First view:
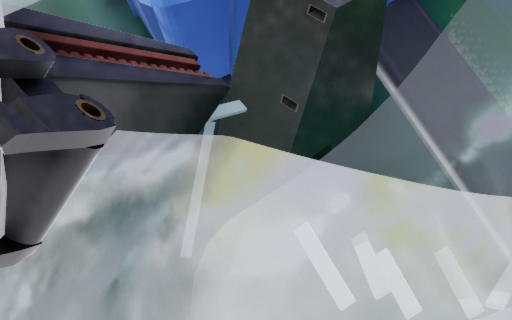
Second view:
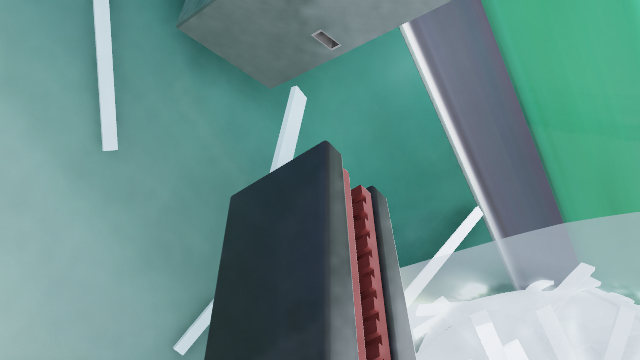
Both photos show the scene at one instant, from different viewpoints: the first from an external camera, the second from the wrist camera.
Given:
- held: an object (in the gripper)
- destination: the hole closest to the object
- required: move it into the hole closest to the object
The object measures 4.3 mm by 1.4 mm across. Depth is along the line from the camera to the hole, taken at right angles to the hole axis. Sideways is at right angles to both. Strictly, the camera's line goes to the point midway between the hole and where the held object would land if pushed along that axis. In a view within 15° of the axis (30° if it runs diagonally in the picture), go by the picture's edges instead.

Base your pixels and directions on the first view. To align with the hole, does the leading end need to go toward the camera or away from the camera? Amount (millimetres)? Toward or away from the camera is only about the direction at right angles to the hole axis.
0.1 mm toward
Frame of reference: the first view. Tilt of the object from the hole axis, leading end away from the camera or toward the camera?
away
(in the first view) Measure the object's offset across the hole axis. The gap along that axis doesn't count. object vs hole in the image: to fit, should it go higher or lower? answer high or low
low
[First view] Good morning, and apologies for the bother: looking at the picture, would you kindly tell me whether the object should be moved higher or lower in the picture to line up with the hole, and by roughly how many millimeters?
Lower, by 7.5 mm
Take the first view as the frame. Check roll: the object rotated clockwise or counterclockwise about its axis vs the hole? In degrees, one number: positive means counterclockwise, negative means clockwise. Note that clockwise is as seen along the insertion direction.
-14.6
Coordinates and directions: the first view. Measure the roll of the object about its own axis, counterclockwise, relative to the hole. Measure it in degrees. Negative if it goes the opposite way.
-14.6
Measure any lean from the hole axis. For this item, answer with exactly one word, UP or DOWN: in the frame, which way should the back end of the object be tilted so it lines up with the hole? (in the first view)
DOWN
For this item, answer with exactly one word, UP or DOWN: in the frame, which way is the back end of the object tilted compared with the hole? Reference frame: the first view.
UP
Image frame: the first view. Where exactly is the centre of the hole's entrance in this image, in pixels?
(289, 103)
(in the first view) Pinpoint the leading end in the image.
(242, 105)
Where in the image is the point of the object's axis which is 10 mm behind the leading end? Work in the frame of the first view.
(223, 110)
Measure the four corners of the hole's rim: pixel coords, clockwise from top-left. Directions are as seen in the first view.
(283, 95), (297, 103), (295, 111), (281, 102)
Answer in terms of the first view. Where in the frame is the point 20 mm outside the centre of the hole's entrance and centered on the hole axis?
(255, 124)
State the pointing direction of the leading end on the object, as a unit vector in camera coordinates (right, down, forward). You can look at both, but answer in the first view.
[0.61, -0.21, 0.77]
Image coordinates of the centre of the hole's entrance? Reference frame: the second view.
(326, 40)
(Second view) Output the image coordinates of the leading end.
(299, 92)
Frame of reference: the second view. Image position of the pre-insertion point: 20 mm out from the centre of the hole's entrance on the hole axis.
(308, 108)
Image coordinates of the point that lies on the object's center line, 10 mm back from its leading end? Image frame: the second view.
(291, 126)
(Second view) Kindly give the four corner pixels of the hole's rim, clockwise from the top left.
(313, 35), (321, 31), (339, 44), (330, 48)
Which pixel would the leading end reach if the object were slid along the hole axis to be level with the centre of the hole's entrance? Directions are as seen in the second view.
(319, 19)
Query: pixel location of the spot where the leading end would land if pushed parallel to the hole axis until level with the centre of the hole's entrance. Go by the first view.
(278, 85)
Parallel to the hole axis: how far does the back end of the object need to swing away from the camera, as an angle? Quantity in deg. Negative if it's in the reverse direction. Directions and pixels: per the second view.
11.4
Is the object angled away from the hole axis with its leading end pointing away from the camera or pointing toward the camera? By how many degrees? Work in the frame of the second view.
11.4° away
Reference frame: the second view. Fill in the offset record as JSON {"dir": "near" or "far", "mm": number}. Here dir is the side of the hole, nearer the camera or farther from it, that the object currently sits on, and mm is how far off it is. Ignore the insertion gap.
{"dir": "near", "mm": 6.9}
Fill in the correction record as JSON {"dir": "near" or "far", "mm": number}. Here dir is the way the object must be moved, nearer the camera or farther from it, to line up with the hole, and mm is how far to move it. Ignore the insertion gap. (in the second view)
{"dir": "far", "mm": 6.9}
